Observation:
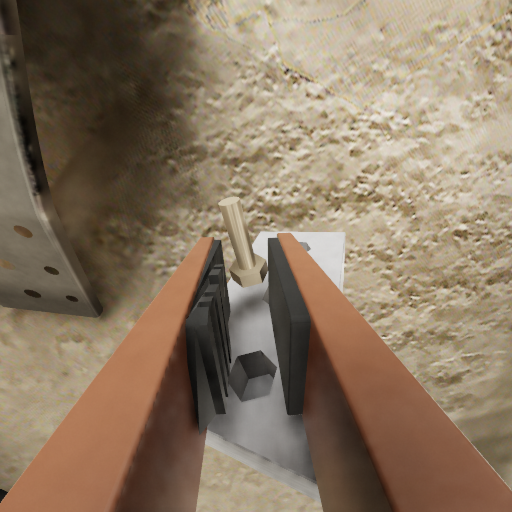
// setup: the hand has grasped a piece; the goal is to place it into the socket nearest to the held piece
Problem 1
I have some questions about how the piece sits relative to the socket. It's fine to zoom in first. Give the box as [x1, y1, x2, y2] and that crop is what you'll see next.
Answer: [160, 130, 370, 340]
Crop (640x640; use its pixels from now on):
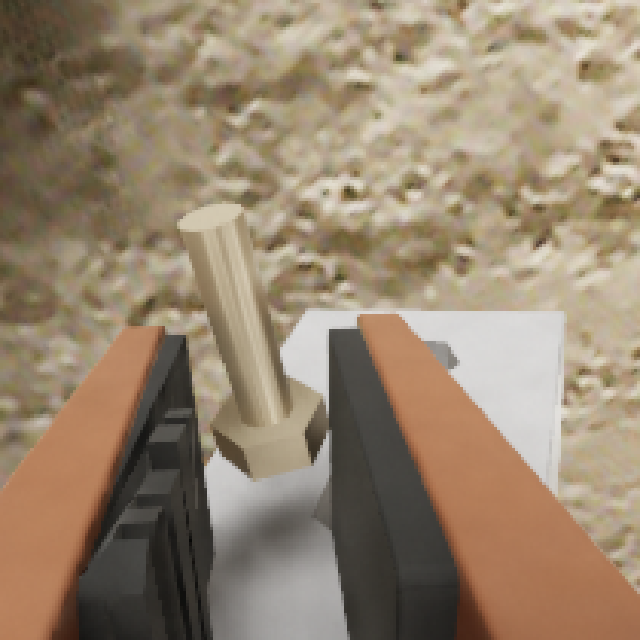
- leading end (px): (276, 441)
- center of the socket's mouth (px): (368, 501)
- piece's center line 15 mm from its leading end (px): (241, 324)
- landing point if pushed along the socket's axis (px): (304, 536)

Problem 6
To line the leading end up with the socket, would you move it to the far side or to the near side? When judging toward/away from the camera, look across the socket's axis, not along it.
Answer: far side

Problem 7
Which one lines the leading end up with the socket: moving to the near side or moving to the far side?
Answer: far side

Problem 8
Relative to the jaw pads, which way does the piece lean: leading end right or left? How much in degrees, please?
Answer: 10 degrees right
